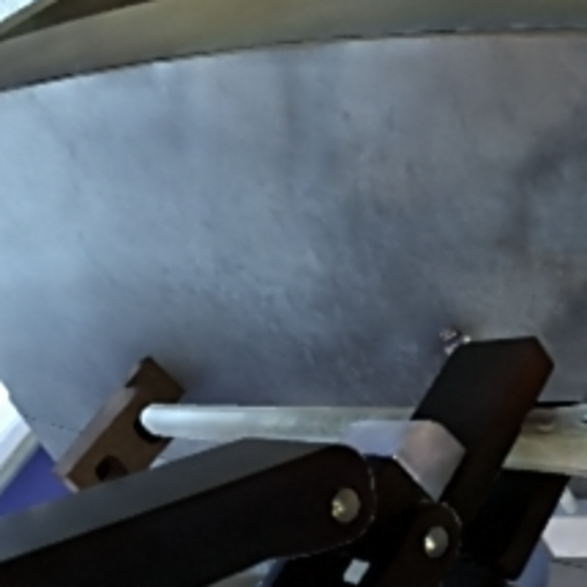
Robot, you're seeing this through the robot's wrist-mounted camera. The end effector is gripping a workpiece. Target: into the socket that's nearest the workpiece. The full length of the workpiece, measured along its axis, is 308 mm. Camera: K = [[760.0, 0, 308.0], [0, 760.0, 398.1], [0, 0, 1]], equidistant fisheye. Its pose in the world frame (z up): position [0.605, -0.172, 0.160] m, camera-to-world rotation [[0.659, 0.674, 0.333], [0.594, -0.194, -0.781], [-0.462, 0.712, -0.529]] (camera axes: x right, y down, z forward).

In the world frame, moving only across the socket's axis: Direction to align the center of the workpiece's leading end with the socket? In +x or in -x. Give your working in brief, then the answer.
Move down in the image ≈ 2.8 mm, along [0.68, -0.16, 0.71]
Move away from the camera ≈ 5.1 mm, along [0.73, 0.15, -0.67]
x: 2.8 × 0.68 + 5.1 × 0.73 = 5.6 mm
Answer: +x
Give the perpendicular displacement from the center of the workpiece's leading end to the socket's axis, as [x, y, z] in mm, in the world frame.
[5.6, 0.3, -1.4]
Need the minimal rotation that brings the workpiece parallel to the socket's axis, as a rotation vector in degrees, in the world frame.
[4, -1, 5]
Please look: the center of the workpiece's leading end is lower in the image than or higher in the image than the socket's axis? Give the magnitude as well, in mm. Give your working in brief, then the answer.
Leading end at (154, 419), socket at (150, 427)
Gap along the axis ≈ 21.8 mm
Pushed straight in, it lands at (137, 420)
Its miss has a component of 6.9 px up in the image
Scale that way ≈ 2.51 px/mm
Offset = 6.9 / 2.51 = 2.7 mm
Answer: Higher, 2.7 mm
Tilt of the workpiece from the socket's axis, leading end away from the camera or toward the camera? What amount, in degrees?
Toward, 6 degrees
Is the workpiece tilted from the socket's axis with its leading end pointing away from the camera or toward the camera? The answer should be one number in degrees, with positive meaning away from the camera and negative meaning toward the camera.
-6
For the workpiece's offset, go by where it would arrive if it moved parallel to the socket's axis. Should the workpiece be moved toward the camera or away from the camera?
away from the camera
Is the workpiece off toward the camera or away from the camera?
toward the camera
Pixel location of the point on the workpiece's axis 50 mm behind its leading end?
(217, 420)
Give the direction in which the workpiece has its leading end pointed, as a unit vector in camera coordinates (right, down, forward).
[-0.57, 0.02, 0.82]
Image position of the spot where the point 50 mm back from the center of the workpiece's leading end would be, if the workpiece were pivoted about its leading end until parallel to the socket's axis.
(201, 418)
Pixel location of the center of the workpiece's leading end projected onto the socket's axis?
(167, 427)
